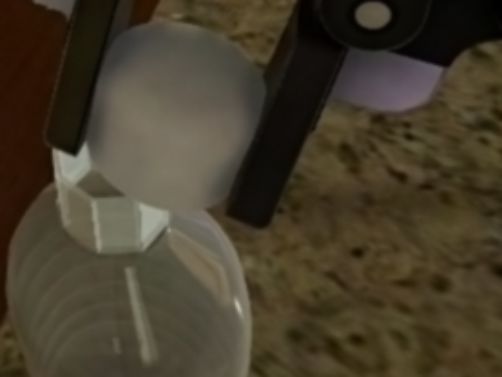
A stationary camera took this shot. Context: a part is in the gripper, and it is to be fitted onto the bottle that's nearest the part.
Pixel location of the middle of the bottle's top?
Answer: (107, 155)
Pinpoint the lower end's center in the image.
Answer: (161, 144)
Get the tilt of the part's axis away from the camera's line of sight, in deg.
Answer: 38°
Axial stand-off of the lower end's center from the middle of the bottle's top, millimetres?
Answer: 5.2 mm
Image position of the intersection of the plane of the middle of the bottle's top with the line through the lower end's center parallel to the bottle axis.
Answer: (161, 161)
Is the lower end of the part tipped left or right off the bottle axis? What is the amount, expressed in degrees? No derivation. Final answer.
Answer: Left, 11°
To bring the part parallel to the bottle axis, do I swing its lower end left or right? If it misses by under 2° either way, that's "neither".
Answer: Right
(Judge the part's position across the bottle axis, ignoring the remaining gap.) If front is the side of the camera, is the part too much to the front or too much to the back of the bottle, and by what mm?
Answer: Too much to the front, 0.9 mm.
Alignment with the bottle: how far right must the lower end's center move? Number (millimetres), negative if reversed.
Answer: -10.3
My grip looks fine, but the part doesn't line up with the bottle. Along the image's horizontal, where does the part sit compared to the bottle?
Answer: To the right of it.
